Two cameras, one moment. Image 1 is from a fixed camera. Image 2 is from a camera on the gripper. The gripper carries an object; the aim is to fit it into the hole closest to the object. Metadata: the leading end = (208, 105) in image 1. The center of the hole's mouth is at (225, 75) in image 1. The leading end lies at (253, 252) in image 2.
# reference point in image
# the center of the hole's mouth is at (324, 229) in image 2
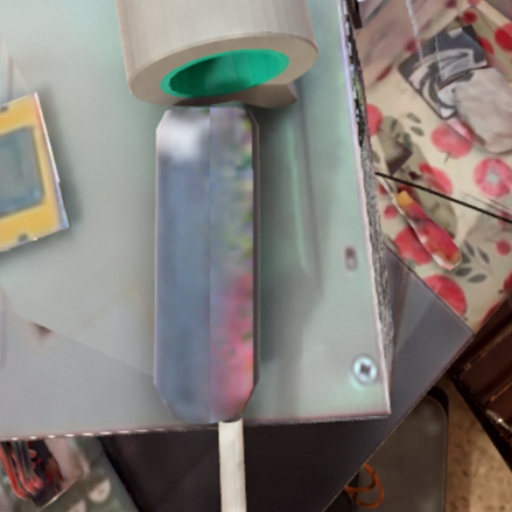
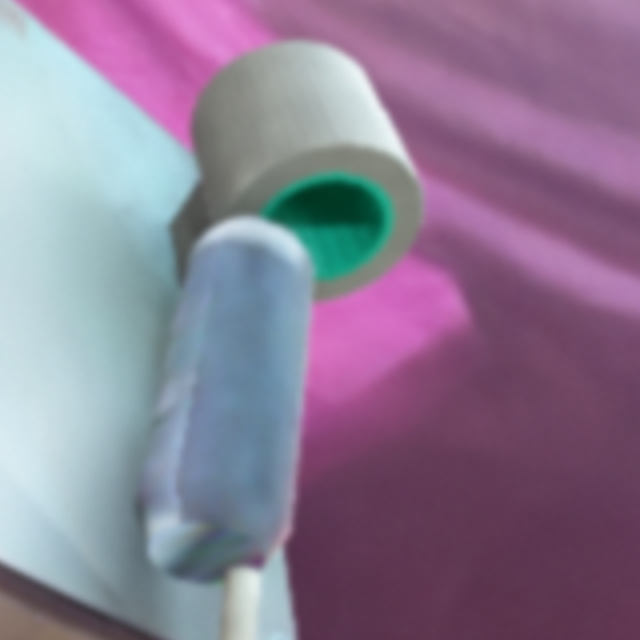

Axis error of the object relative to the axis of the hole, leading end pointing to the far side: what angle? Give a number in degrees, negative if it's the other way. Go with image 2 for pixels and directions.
+7
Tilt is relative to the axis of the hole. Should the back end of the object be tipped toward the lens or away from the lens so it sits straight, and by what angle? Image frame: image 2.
Away from the lens, 7°
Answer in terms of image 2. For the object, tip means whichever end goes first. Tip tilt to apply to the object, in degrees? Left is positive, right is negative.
+14°
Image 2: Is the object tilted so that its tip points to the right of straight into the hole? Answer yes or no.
yes
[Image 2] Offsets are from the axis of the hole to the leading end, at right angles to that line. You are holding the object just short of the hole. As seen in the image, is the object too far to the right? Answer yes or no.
No
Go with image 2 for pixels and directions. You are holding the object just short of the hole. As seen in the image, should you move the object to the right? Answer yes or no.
Yes
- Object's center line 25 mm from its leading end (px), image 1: (210, 221)
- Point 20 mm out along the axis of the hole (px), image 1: (244, 171)
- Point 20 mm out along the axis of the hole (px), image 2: (353, 309)
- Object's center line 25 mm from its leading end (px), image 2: (241, 354)
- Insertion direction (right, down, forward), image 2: [-0.13, -0.67, 0.74]
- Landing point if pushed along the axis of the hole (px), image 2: (251, 246)
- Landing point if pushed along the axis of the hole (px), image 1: (206, 97)
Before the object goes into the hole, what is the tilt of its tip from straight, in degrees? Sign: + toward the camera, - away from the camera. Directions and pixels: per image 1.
+13°
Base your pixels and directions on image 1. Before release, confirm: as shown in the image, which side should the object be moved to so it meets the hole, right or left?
Right
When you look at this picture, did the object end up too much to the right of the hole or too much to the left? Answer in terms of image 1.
left
